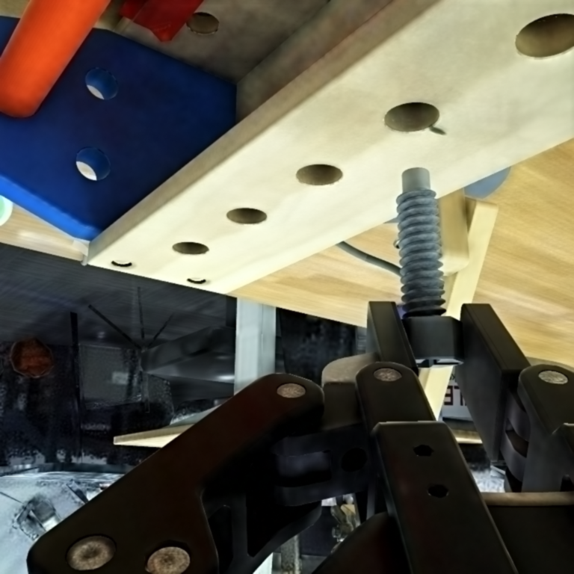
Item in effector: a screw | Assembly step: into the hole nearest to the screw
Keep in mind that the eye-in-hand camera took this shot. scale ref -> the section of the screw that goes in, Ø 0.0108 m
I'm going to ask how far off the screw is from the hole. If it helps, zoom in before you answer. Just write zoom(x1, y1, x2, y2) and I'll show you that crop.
zoom(210, 0, 540, 330)
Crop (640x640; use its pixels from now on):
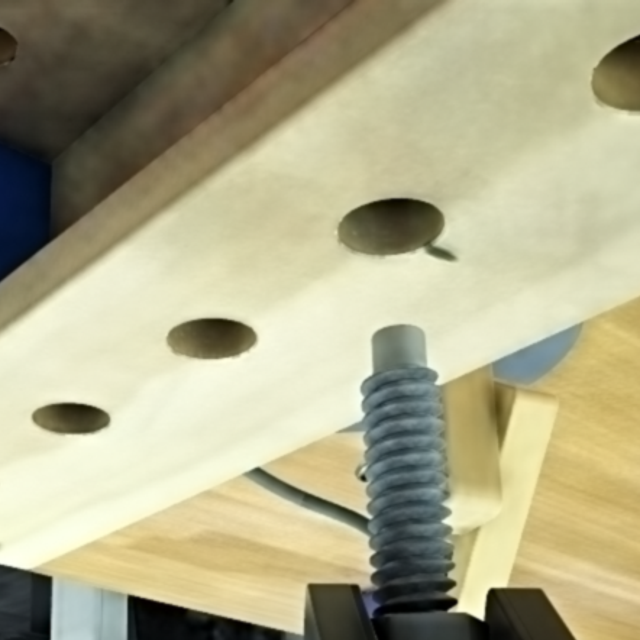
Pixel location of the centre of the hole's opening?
(390, 229)
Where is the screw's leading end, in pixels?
(397, 333)
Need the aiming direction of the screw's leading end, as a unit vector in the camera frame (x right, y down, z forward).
[-0.01, -0.97, 0.25]
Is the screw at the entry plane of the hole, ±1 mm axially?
No
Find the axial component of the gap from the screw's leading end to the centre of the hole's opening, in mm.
12.8 mm
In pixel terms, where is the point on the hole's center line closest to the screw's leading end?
(395, 313)
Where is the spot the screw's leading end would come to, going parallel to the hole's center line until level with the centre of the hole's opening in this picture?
(393, 252)
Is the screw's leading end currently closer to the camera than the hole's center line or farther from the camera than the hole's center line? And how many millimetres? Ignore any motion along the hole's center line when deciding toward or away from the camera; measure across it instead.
Farther, 5.9 mm
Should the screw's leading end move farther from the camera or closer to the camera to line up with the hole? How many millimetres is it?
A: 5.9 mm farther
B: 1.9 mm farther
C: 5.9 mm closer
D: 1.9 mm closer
C
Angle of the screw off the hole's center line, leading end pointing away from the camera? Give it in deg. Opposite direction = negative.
-4
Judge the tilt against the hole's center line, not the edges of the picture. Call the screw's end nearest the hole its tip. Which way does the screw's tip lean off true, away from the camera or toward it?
Toward
